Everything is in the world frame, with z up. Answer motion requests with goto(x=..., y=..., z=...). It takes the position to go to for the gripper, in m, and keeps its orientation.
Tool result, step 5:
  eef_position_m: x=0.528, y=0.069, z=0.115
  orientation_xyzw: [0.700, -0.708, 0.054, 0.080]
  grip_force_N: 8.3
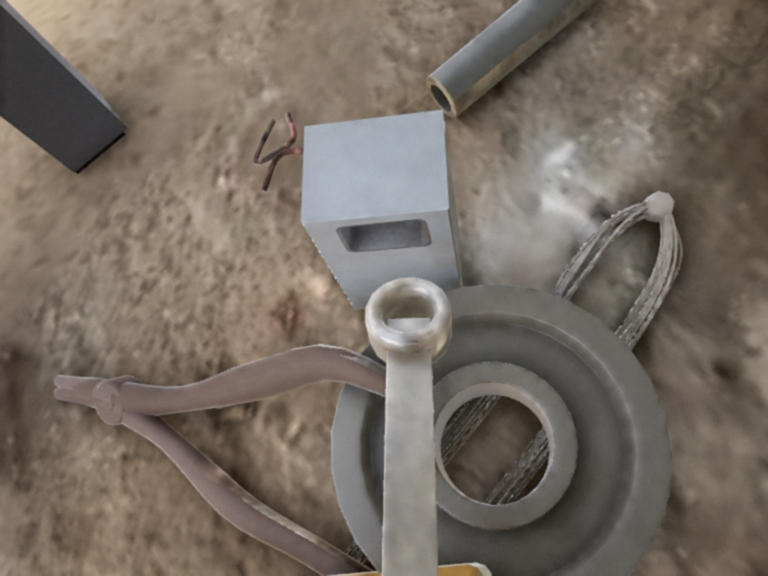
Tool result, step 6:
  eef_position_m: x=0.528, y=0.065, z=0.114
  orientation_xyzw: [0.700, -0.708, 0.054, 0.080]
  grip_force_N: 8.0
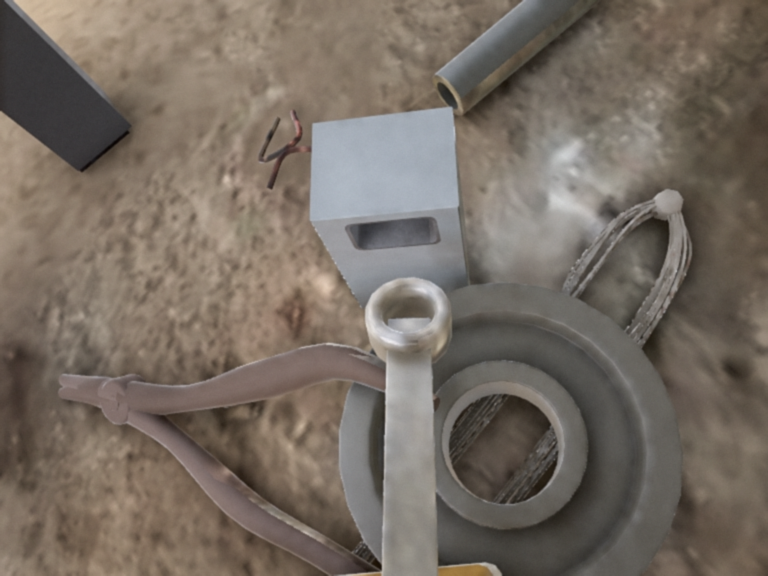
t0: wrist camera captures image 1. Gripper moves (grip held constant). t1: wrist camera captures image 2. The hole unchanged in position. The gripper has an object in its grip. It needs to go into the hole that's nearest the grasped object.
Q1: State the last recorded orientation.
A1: [0.700, -0.708, 0.054, 0.080]

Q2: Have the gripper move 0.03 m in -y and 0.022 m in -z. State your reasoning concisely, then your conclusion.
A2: Now at x=0.528, y=0.065, z=0.114
Move by x=0.000, y=-0.030, z=-0.022
x: 0.528 + 0.000 = 0.528
y: 0.065 - 0.030 = 0.035
z: 0.114 - 0.022 = 0.092
Answer: goto(x=0.528, y=0.035, z=0.092)

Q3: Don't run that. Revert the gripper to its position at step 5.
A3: goto(x=0.528, y=0.069, z=0.115)
